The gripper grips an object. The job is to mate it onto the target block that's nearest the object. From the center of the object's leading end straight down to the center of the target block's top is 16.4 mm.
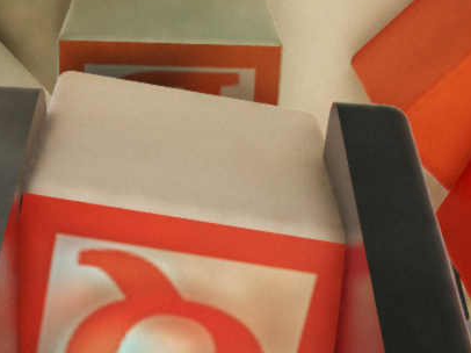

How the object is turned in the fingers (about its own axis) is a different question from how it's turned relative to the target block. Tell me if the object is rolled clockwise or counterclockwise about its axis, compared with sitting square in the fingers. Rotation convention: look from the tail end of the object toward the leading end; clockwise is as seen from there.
clockwise
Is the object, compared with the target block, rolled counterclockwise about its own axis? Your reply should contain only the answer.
no
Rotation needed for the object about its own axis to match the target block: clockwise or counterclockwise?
counterclockwise
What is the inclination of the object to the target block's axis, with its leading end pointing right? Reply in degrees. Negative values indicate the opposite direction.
0
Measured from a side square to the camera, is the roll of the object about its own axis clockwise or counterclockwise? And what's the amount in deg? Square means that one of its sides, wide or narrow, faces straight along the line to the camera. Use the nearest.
clockwise, 9°
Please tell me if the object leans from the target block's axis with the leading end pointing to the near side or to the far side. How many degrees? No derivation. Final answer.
0°
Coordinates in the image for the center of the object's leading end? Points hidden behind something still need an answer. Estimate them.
[167, 206]
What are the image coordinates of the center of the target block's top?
[167, 144]
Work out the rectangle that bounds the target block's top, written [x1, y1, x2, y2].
[55, 35, 285, 245]
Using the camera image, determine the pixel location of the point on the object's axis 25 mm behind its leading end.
[164, 334]
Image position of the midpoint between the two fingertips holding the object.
[182, 165]
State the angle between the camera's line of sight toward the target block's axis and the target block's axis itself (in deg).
25°
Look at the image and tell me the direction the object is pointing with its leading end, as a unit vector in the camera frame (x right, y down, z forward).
[-0.02, -0.29, 0.96]
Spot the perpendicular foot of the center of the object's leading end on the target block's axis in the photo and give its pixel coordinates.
[166, 203]
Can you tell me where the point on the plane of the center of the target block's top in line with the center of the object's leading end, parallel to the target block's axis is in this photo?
[168, 147]
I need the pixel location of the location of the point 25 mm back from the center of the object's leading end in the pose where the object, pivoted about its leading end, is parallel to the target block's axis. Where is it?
[165, 336]
